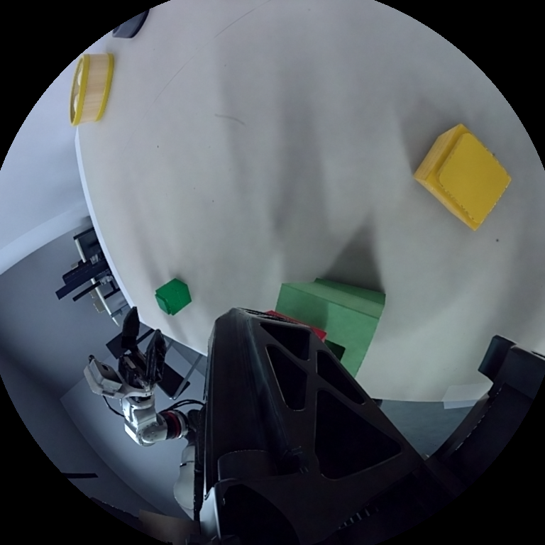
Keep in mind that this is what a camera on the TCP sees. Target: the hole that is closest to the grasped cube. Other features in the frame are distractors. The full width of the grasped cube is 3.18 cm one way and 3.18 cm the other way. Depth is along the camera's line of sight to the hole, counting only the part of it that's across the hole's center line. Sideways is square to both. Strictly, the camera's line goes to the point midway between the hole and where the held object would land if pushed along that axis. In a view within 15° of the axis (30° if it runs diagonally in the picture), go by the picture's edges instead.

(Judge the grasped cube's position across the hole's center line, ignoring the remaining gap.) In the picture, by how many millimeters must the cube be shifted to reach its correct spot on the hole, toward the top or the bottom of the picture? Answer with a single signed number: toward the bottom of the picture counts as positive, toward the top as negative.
+11.3 mm

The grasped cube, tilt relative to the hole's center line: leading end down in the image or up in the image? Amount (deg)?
up, 5°

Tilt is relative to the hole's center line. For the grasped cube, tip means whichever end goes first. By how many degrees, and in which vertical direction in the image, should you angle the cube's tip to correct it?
5° down

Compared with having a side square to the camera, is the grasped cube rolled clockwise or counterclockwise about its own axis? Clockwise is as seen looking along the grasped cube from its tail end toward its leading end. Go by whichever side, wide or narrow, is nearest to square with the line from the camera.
counterclockwise

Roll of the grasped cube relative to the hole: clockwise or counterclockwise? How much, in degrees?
0°

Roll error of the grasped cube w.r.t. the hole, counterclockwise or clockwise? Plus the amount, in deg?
0°

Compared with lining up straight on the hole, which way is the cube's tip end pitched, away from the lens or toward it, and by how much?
Away from the lens, 4°

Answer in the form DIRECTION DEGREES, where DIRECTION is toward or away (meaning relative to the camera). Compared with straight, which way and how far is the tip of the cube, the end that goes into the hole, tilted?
away 4

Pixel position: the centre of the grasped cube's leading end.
[288, 348]

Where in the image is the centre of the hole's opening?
[305, 362]

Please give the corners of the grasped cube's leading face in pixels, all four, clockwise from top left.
[270, 309], [327, 332], [306, 384], [257, 359]

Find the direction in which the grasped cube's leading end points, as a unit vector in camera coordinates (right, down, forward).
[0.48, 0.01, 0.88]

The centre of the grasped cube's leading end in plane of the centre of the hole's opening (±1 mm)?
no

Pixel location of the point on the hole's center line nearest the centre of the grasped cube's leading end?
[299, 366]

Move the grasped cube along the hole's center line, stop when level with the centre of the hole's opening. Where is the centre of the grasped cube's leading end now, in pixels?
[295, 344]

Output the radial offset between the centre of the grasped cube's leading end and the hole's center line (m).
0.0114 m
